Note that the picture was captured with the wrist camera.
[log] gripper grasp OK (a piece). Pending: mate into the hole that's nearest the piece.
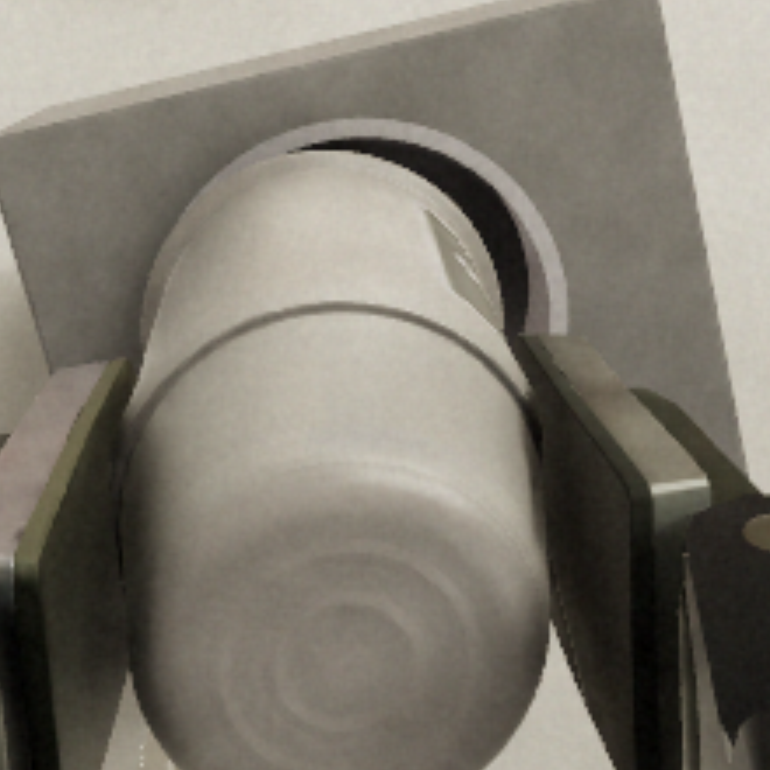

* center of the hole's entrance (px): (362, 327)
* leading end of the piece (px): (324, 322)
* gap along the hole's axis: 0.9 mm

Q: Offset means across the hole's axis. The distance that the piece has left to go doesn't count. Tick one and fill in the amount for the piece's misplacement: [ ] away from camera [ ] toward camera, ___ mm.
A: Toward camera, 1.6 mm

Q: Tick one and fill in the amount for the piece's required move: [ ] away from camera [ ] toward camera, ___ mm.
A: Away from camera, 1.6 mm
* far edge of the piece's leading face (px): (346, 486)
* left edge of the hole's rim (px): (168, 355)

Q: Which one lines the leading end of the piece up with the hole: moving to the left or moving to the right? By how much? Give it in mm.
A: 4.8 mm right

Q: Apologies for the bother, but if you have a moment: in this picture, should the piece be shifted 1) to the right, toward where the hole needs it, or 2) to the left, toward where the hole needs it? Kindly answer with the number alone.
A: 1
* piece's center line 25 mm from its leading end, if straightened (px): (330, 395)
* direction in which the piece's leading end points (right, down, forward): [-0.11, -0.16, 0.98]
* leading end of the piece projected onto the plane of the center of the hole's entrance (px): (324, 320)

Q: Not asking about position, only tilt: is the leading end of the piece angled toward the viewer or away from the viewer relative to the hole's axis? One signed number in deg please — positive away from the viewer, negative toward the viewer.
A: 0
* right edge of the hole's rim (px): (549, 299)
